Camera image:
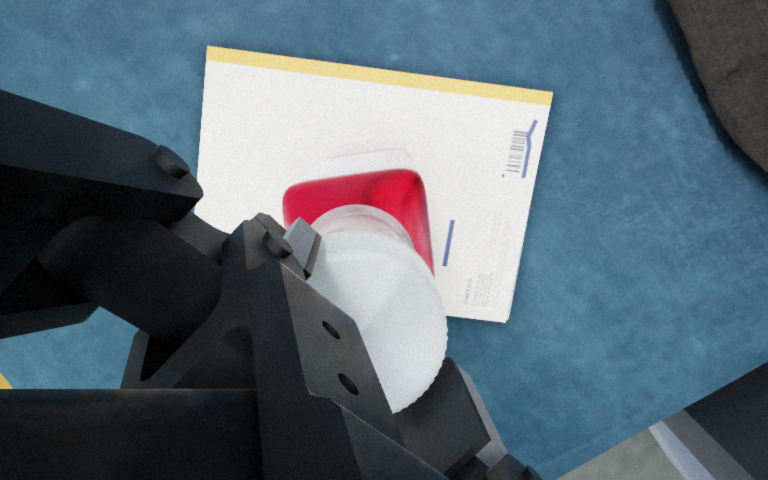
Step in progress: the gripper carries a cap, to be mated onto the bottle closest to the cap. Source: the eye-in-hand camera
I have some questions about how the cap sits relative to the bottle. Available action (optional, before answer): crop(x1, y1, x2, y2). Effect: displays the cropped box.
crop(250, 170, 510, 430)
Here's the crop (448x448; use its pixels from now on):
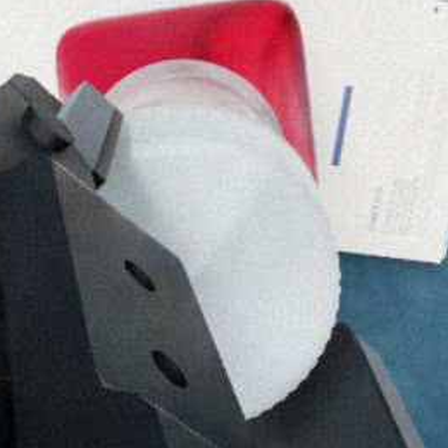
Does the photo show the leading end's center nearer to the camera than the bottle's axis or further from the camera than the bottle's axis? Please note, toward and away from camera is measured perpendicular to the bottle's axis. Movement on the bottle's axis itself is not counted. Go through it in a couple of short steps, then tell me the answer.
Leading end at [187, 241], bottle at [178, 193]
Gap along the axis ≈ 30.6 mm
Pushed straight on, it lands at [194, 180]
Its miss has a component of 14.4 px nearer to the camera
Scale that way ≈ 5.49 px/mm
Offset = 14.4 / 5.49 = 2.6 mm
=> Nearer
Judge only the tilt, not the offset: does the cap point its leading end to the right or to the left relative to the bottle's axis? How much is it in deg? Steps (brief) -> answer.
Leading end at [187, 241]
10 mm back along its center line: [184, 267]
If it were straight, that would be at [184, 266]
The difference has a component of 0.6 px to the right
At about 7.47 px/mm, that's 0.6 / 7.47 = 0.1 mm
Its rear end leans asin(0.1 / 10) = 1° that way, so its leading end points to the left
=> Left, 1°
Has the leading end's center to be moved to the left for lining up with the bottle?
Yes
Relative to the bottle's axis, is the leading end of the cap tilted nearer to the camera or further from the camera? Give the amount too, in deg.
Nearer, 1°
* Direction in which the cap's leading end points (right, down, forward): [-0.01, -0.24, 0.97]
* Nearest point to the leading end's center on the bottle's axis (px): [168, 256]
